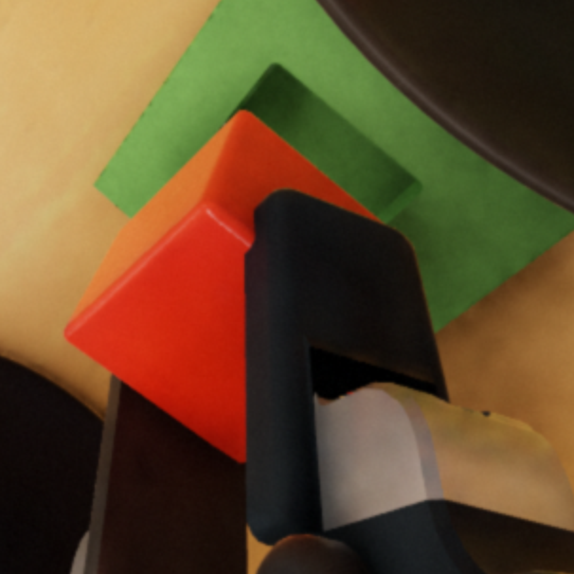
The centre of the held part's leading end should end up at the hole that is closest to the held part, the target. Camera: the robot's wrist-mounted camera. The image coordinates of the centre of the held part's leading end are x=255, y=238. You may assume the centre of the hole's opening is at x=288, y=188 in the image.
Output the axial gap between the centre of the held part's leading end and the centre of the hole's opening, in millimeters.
22 mm

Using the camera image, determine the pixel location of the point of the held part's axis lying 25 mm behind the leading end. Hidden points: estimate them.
x=225, y=353

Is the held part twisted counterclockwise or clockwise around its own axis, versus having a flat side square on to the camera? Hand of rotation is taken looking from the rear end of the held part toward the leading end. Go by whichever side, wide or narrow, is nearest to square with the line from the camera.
Clockwise

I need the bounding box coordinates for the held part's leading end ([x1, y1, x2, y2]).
[116, 103, 415, 345]

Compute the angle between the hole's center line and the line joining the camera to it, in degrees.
27°

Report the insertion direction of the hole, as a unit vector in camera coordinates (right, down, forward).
[0.38, -0.33, 0.86]

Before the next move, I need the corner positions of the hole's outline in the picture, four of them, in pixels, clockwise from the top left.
x=274, y=59, x=427, y=187, x=300, y=302, x=171, y=189

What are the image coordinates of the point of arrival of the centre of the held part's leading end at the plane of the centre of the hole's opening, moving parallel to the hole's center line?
x=289, y=188

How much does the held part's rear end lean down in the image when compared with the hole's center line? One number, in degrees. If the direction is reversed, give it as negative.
11

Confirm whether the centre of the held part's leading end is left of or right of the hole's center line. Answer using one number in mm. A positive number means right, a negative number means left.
0

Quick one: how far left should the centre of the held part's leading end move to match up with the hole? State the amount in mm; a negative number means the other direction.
0

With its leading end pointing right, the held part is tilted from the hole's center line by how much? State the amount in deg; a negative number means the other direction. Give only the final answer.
-8

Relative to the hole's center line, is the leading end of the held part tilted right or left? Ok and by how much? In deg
Left, 8°

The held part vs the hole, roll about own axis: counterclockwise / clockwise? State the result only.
Clockwise

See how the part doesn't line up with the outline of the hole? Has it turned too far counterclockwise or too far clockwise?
clockwise

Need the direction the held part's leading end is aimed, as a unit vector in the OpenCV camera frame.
[0.25, -0.51, 0.82]

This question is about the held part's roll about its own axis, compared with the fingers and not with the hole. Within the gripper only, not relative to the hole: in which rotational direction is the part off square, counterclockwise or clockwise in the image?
Clockwise

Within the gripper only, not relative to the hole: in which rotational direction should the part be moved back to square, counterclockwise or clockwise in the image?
Counterclockwise
